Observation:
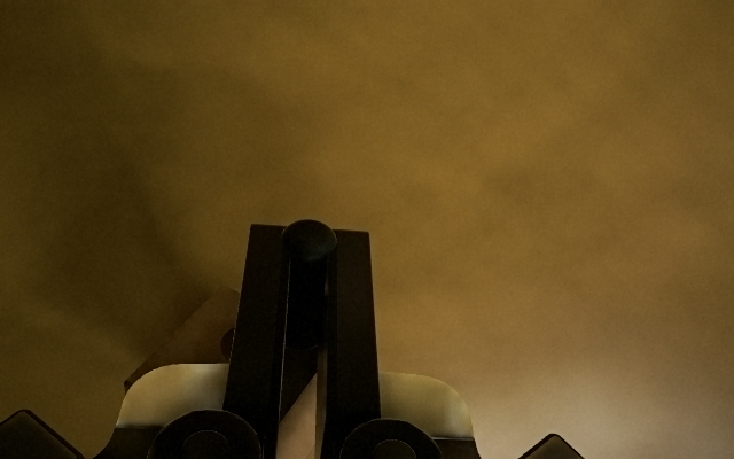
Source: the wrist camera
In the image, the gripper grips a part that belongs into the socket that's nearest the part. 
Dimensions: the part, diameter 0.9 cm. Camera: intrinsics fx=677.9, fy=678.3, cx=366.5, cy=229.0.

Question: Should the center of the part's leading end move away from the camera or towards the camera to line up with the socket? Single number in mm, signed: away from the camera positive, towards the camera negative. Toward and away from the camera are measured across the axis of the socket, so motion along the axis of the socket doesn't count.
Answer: -1.5
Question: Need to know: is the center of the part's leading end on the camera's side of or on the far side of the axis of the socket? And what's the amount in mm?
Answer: 1.5 mm to the far side
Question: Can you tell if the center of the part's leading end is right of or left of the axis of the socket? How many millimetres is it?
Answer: 8.9 mm right
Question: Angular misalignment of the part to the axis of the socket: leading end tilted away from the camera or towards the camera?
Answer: away
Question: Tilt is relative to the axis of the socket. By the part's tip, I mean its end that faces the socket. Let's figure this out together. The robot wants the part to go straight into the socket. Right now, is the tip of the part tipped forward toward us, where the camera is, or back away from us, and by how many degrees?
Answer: Back away from us, 3 degrees.
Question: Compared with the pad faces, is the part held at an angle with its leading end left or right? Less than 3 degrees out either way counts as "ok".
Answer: ok
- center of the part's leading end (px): (299, 335)
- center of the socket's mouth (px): (248, 344)
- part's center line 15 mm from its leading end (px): (305, 276)
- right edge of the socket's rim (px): (276, 346)
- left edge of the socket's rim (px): (220, 343)
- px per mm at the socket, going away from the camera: 4.3
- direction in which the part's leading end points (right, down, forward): [-0.13, 0.75, 0.65]
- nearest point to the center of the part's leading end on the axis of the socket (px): (248, 339)
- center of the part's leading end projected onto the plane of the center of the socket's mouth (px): (299, 340)
